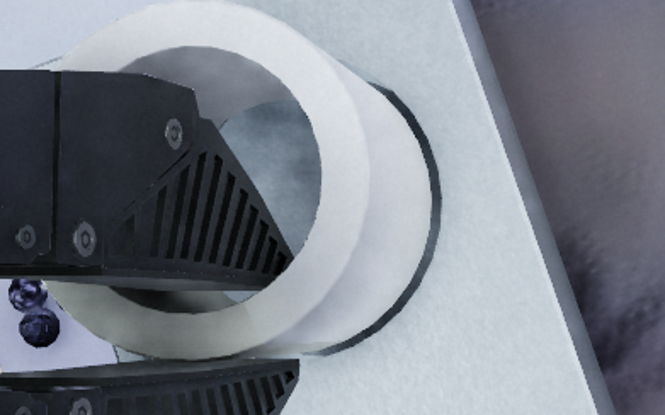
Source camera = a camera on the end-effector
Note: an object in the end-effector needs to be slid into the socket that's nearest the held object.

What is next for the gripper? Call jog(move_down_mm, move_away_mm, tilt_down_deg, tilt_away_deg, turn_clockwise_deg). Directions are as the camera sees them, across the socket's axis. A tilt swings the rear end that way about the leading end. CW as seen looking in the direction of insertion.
jog(-0.2, 0.1, 1, 0, 0)
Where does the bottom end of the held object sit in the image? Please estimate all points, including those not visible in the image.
(286, 206)
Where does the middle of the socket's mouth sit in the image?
(288, 205)
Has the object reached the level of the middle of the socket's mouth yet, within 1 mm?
yes
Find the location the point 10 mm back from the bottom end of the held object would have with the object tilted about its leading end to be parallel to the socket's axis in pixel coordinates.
(268, 202)
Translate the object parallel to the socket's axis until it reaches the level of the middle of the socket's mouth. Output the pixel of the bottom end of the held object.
(288, 206)
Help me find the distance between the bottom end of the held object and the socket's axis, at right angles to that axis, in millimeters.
0 mm
